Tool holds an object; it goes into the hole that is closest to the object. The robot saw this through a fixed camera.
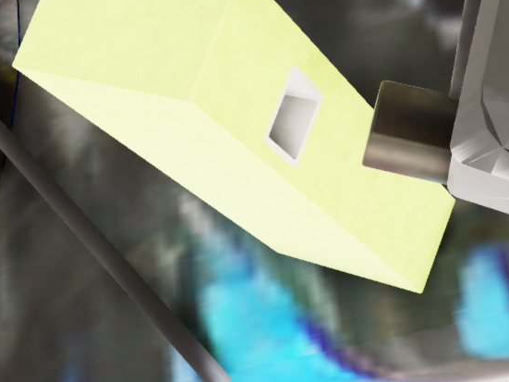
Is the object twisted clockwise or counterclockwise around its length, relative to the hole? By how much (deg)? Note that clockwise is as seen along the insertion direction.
Clockwise, 16.9°
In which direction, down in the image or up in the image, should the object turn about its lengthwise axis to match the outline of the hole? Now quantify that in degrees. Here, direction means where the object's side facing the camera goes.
Down, 16.9°
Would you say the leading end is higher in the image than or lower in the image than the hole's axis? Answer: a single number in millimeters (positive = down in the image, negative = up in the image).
-1
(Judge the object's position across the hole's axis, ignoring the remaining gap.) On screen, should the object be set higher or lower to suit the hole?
lower
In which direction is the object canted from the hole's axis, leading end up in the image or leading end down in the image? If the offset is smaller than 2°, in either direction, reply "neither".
neither
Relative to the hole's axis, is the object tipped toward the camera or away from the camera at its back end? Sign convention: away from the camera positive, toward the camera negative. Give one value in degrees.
27.4
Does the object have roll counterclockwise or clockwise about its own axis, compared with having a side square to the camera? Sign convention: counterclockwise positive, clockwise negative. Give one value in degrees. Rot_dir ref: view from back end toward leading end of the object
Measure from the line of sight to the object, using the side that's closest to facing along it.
-34.6
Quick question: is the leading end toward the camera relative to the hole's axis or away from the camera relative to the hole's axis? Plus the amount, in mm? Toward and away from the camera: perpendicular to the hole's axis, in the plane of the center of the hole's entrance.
Toward, 3 mm
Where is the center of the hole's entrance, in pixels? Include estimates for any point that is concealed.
[294, 116]
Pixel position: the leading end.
[371, 123]
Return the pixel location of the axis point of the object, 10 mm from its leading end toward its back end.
[433, 136]
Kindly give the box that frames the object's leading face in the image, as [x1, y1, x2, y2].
[360, 78, 382, 167]
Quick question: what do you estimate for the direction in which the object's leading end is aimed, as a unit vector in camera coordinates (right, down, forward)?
[-0.95, -0.23, 0.19]
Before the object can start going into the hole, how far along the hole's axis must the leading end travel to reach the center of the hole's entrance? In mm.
16 mm
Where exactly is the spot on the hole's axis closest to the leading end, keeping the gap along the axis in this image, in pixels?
[378, 133]
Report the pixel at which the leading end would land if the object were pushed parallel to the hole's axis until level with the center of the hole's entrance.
[286, 106]
